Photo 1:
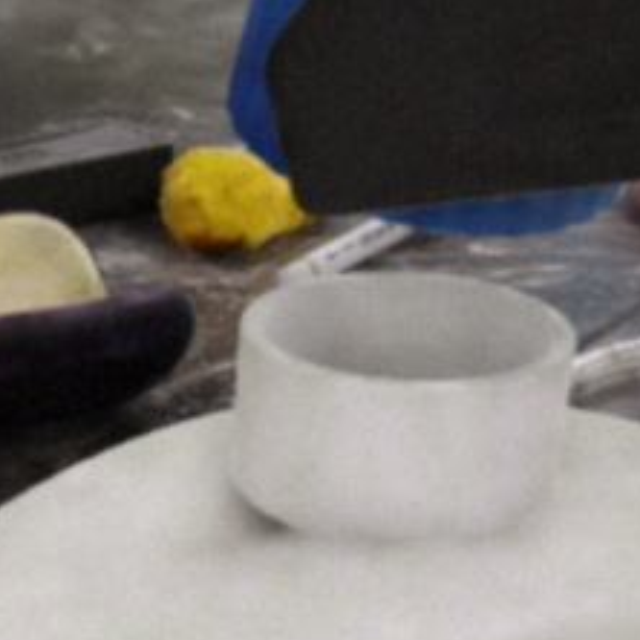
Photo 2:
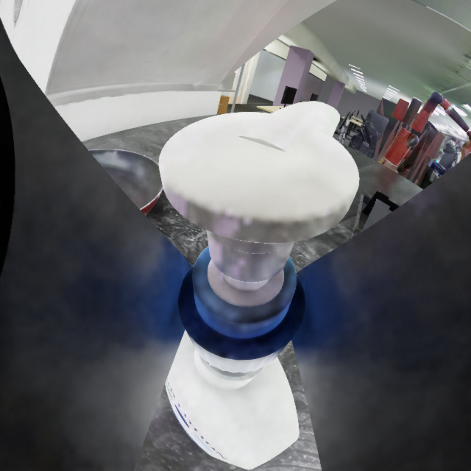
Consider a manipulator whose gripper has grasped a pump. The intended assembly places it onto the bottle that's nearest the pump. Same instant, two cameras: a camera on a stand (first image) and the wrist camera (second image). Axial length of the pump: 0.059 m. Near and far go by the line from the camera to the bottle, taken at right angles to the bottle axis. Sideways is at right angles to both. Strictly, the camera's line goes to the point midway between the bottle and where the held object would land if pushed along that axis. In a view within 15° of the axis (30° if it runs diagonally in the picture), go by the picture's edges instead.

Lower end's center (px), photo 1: (421, 139)
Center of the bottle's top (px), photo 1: (404, 323)
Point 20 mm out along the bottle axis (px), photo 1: (430, 76)
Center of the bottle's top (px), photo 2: (233, 346)
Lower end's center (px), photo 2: (239, 325)
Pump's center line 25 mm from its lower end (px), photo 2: (244, 286)
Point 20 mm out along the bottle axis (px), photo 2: (248, 319)
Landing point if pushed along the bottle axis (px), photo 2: (229, 345)
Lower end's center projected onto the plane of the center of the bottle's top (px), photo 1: (401, 331)

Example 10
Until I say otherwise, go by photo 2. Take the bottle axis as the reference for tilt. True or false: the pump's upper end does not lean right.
true

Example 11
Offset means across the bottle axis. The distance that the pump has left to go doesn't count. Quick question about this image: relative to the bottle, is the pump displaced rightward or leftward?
It's displaced leftward.

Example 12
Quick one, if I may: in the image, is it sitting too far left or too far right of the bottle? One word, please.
left

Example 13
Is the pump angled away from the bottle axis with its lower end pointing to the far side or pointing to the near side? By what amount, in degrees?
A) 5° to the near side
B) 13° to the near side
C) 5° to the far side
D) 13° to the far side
D

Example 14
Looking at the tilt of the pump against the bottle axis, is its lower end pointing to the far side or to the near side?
Far side
